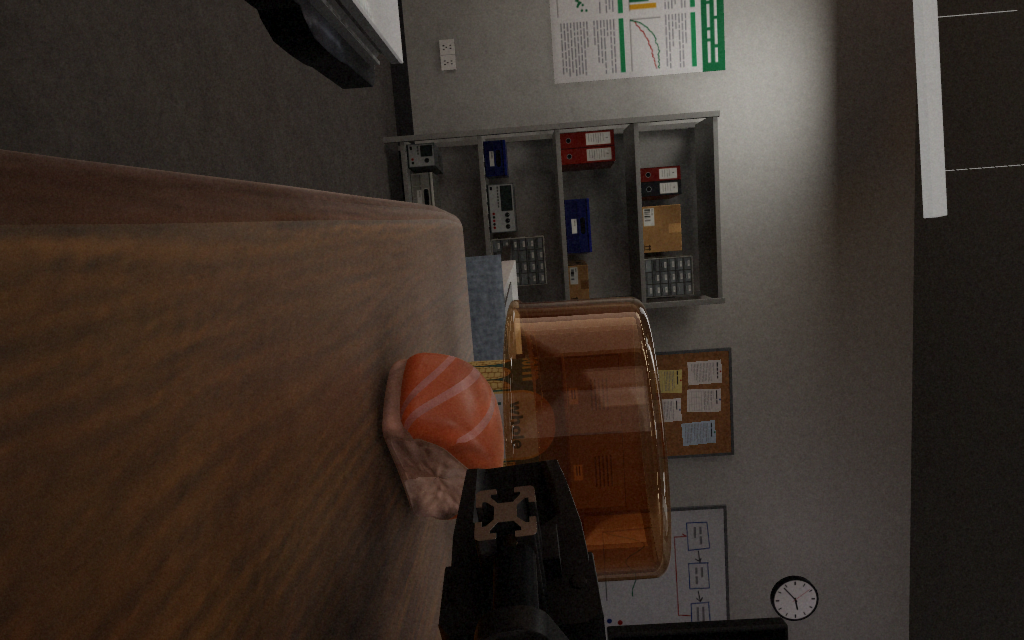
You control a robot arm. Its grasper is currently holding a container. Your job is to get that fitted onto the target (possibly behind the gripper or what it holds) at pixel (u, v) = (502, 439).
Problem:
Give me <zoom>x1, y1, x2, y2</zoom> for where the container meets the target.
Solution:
<zoom>340, 190, 790, 640</zoom>
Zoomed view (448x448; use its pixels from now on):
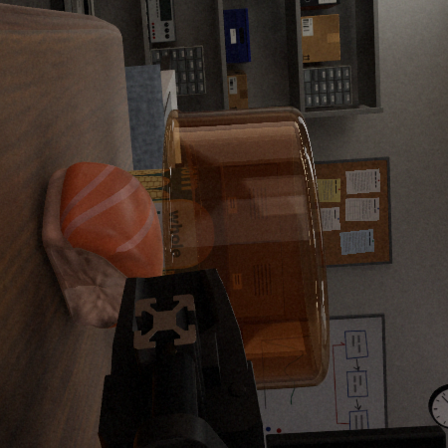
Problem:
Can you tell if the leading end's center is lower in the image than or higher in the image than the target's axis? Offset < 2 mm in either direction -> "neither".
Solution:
neither
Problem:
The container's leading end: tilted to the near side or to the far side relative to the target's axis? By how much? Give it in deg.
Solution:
Far side, 5 deg
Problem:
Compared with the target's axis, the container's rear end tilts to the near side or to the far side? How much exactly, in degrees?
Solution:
Near side, 5 deg
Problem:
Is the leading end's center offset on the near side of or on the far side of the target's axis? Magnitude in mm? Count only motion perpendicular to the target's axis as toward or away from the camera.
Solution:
Unclear from this view: somewhere between 18 mm to the near side and 3 mm to the far side. A closer look or another angle would help.
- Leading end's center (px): (183, 248)
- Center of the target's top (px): (162, 248)
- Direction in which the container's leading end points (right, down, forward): [-0.99, 0.08, 0.12]
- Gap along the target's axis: 7 mm
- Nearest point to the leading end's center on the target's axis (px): (183, 246)
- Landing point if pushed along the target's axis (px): (161, 249)
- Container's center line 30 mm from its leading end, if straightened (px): (282, 241)
